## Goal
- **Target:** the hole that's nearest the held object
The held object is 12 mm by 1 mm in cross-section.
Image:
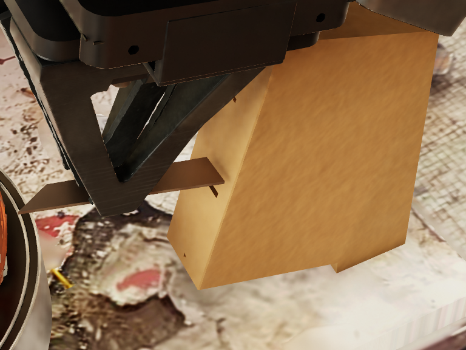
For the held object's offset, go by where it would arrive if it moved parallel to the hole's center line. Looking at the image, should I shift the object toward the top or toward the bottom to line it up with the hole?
Shift it toward the bottom of the image.
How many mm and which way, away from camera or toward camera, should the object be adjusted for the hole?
10.2 mm away from the camera.
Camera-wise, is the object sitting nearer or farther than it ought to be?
nearer
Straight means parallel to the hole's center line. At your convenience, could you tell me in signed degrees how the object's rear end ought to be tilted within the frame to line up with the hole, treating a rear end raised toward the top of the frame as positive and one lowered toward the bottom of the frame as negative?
+1.7°
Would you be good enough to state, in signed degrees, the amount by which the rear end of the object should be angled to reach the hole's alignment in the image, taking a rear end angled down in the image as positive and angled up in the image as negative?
-1.7°
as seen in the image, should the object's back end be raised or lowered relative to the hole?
it should be raised.
